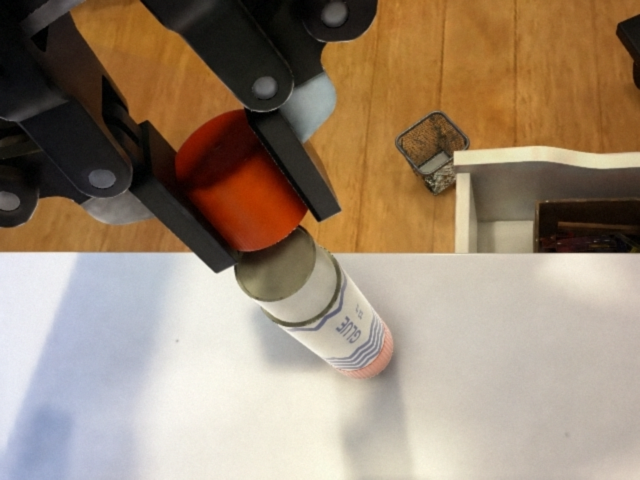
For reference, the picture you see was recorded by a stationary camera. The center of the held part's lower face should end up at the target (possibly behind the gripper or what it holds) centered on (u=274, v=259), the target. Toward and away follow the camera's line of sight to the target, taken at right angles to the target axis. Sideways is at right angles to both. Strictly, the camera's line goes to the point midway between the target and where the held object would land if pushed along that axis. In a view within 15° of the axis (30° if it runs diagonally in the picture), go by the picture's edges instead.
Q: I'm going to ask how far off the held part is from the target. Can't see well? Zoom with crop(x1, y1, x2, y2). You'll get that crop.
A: crop(120, 130, 390, 400)
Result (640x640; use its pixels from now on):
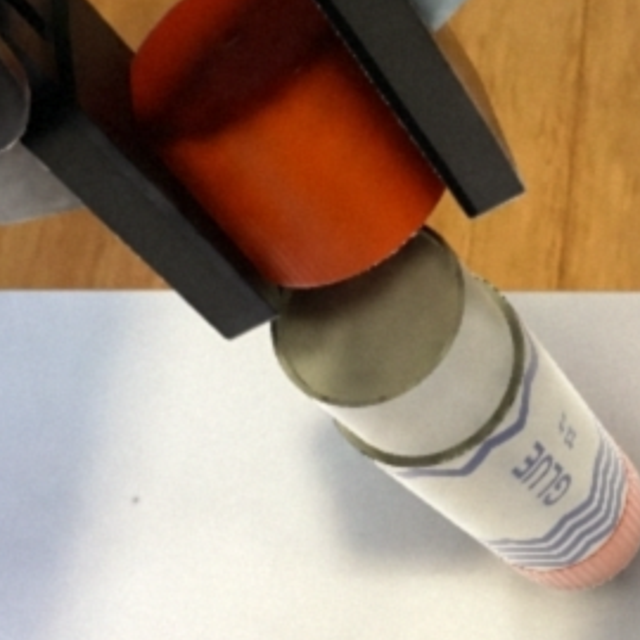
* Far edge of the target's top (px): [307, 243]
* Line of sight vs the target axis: 31 degrees

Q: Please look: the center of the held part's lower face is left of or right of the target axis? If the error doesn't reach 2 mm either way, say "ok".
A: Right
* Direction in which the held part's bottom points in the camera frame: [0.43, 0.60, 0.68]
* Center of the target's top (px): [365, 307]
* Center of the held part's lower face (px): [347, 190]
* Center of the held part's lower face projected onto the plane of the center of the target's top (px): [368, 216]
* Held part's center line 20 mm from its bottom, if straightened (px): [271, 103]
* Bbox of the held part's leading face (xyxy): [243, 100, 455, 288]
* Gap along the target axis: 6.7 mm
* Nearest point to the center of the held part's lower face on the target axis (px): [343, 285]
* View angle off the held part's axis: 52 degrees

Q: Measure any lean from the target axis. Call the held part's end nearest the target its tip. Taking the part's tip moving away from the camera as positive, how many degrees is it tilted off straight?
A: -17°

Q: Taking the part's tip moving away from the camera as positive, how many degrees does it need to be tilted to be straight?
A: 17°

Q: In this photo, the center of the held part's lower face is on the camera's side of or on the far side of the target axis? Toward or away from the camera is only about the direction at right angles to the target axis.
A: Far side

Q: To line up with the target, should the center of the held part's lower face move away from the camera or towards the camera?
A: Towards
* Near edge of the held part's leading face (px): [404, 246]
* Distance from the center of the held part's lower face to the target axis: 11.5 mm
